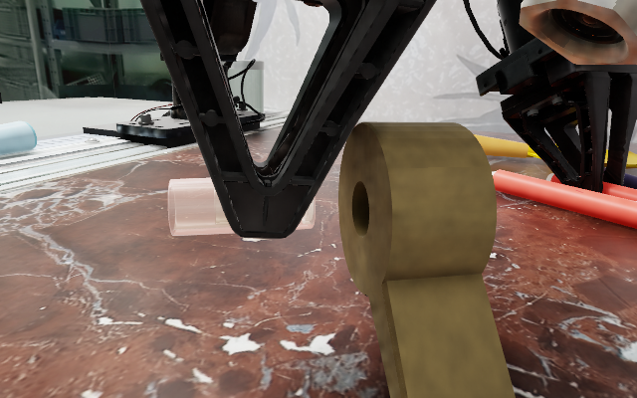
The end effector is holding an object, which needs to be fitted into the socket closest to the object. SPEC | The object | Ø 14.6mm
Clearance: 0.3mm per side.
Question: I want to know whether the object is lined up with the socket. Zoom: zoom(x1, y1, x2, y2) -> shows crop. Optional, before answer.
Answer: zoom(90, 0, 410, 320)
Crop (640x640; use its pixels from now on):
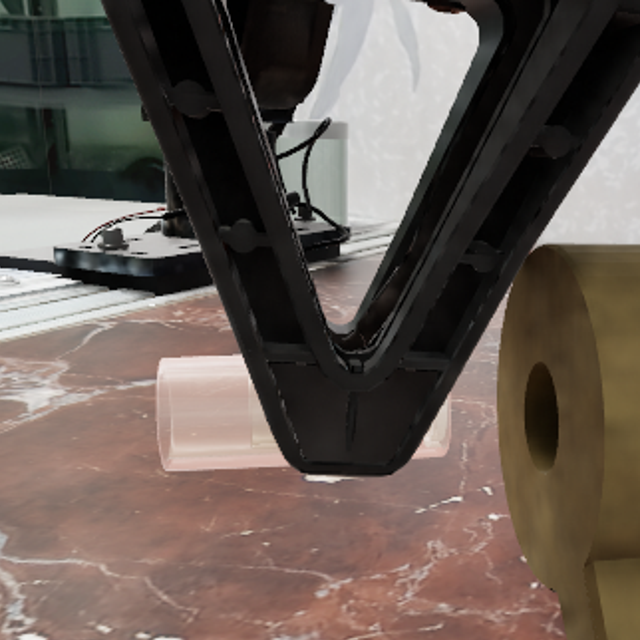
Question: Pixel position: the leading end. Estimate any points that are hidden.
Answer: (441, 404)
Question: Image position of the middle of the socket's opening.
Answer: (540, 418)
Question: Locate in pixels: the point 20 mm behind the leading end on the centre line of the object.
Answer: (290, 409)
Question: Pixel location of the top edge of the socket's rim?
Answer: (538, 361)
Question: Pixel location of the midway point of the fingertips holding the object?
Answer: (342, 441)
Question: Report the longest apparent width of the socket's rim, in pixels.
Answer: 112
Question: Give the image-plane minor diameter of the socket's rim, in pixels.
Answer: 34
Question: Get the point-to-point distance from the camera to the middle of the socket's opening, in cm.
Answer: 11.7 cm
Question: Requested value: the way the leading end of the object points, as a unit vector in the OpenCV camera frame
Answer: [0.98, -0.03, 0.20]
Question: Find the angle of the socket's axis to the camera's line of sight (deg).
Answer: 72
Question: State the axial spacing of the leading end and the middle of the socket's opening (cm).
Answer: 1.33
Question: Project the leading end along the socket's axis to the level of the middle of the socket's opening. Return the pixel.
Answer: (535, 401)
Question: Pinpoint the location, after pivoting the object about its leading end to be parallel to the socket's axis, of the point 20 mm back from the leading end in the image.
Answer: (290, 409)
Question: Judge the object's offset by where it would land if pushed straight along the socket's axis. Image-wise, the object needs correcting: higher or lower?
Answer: Lower
